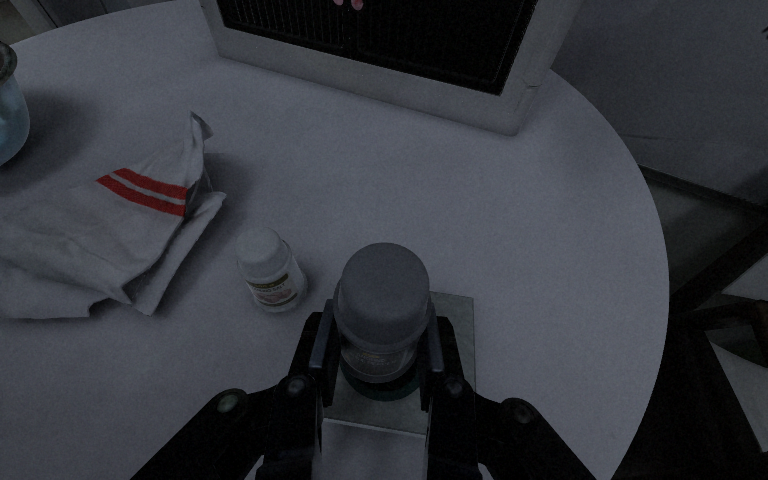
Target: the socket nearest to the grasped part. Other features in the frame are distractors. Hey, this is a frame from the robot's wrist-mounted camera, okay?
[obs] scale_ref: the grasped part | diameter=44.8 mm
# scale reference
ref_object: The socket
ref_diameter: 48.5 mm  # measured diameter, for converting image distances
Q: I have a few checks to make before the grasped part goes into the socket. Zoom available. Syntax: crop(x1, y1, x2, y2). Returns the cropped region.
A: crop(300, 200, 520, 420)
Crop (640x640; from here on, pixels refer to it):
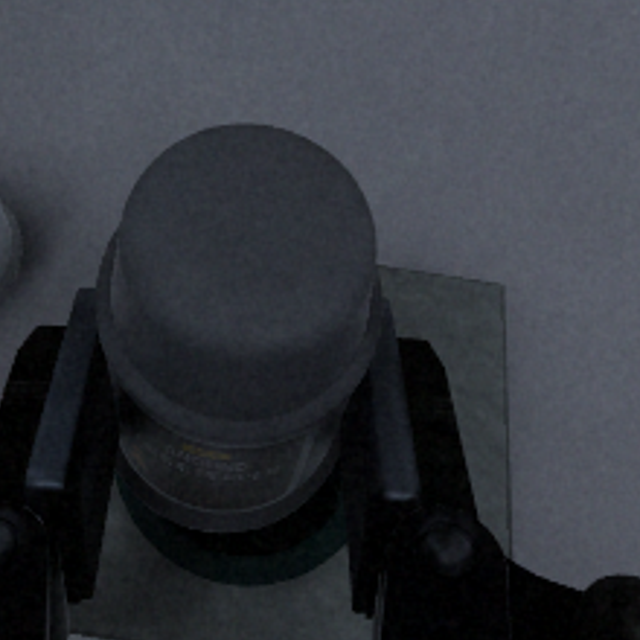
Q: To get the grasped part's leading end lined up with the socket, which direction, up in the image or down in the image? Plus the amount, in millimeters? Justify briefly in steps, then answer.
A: Bottom at (224, 396), socket at (248, 431)
Gap along the axis ≈ 36.0 mm
Pushed straight in, it lands at (218, 446)
Its miss has a component of 15.6 px down in the image
Scale that way ≈ 4.84 px/mm
Offset = 15.6 / 4.84 = 3.2 mm
Answer: Up, 3.2 mm
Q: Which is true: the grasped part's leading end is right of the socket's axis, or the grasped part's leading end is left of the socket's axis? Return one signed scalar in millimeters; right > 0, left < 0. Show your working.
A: Bottom at (224, 396), socket at (248, 431)
Gap along the axis ≈ 36.0 mm
Pushed straight in, it lands at (218, 446)
Its miss has a component of 29.9 px left
Scale that way ≈ 4.67 px/mm
Offset = 29.9 / 4.67 = 6.4 mm
Answer: -6.4
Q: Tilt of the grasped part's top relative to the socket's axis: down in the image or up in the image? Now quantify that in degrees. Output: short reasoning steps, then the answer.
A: Bottom at (224, 396)
50 mm back along its center line: (241, 288)
If it were straight, that would be at (239, 282)
The difference has a component of 5.4 px down in the image
At about 7.16 px/mm, that's 5.4 / 7.16 = 0.8 mm
Its top leans asin(0.8 / 50) = 1° that way, so its bottom points up in the image
Answer: Down, 1°
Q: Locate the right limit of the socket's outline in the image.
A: (359, 432)
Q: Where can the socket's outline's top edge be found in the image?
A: (247, 322)
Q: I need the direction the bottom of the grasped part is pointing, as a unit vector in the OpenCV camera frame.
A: [-0.06, 0.55, 0.83]
